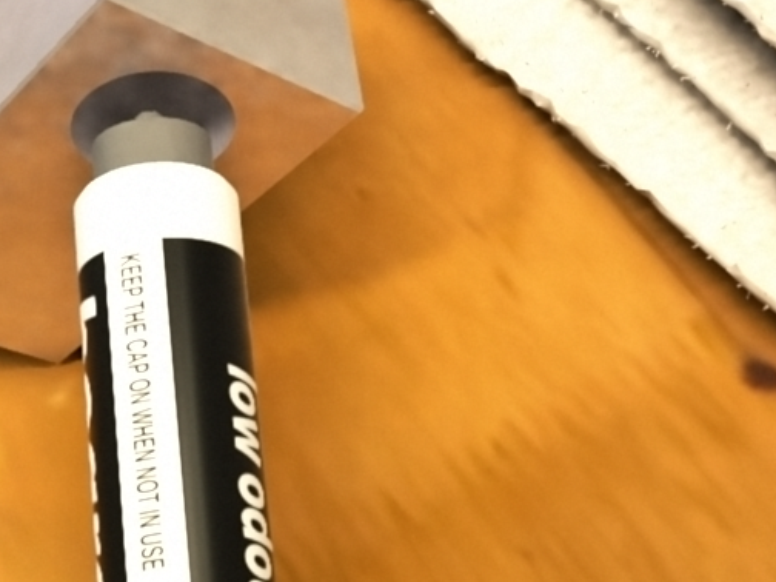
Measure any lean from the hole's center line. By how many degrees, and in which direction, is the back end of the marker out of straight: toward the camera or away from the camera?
10.6°, away from the camera

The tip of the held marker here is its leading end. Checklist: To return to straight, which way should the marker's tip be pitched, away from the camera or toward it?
The tip should be pitched 10.6° away from the camera.

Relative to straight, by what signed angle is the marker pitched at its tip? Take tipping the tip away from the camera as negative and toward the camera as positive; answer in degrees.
+10.6°

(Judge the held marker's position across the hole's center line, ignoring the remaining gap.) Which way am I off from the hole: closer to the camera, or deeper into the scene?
Closer to the camera.
